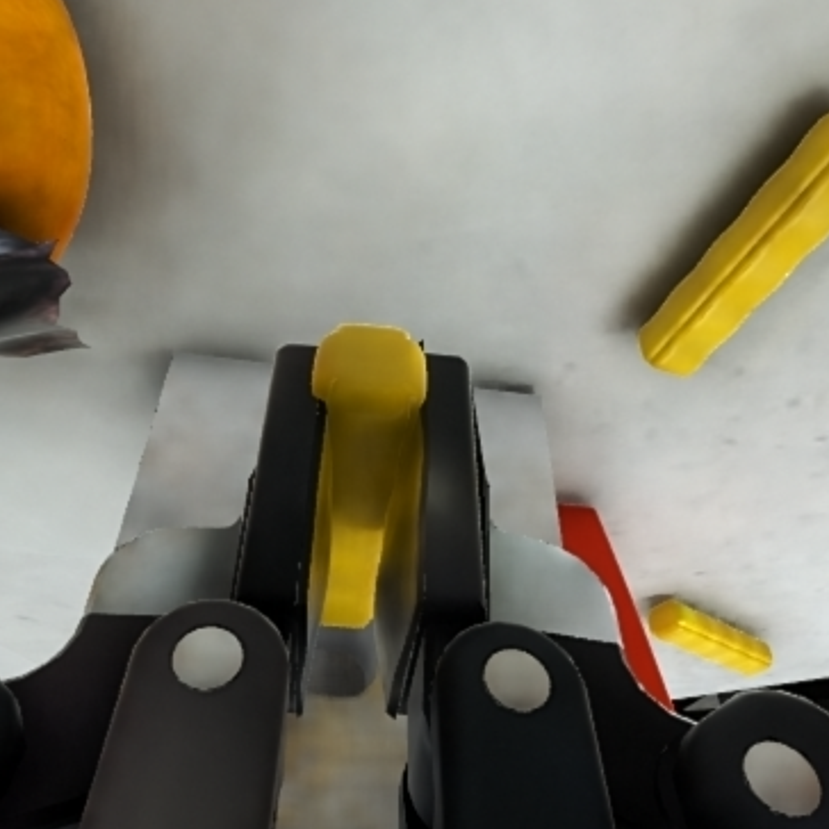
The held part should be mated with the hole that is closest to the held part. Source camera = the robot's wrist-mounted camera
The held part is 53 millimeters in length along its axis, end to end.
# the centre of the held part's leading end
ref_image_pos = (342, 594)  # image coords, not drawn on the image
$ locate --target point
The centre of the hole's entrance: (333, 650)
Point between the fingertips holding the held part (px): (365, 412)
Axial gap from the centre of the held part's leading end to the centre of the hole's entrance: 8.6 mm
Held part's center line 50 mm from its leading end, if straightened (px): (385, 373)
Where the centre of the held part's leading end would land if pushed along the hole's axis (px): (337, 619)
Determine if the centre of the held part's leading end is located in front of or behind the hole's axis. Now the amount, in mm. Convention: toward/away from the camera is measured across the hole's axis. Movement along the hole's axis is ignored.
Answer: Behind, 5.6 mm
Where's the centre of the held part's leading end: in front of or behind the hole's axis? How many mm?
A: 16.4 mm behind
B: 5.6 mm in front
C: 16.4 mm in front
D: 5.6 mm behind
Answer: D
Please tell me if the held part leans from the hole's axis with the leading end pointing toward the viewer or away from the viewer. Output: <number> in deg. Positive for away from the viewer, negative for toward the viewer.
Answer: 0
